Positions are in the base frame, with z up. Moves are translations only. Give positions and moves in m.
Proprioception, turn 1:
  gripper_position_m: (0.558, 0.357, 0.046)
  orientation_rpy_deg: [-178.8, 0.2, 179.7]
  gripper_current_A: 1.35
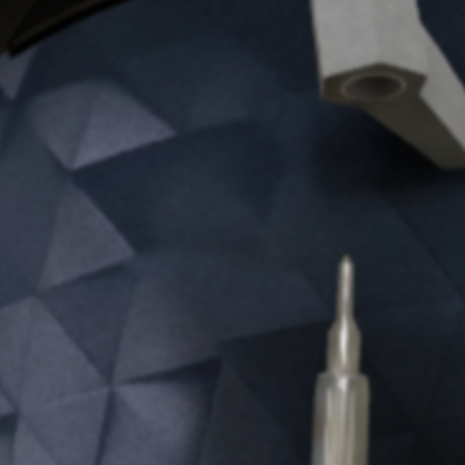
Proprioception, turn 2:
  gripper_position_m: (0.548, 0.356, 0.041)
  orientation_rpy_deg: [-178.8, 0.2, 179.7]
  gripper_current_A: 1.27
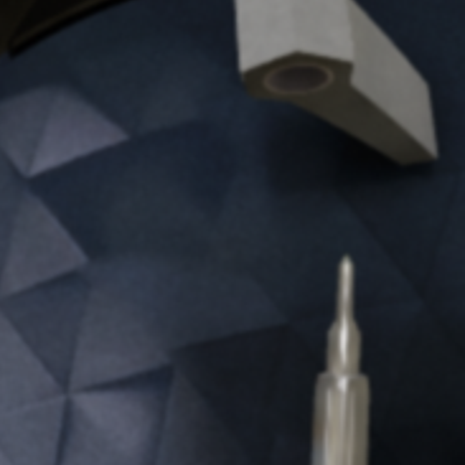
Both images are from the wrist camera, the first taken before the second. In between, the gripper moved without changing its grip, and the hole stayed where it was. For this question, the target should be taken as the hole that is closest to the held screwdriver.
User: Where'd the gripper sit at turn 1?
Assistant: (0.558, 0.357, 0.046)
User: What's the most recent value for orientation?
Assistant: [-178.8, 0.2, 179.7]
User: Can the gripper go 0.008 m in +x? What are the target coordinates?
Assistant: (0.556, 0.356, 0.041)
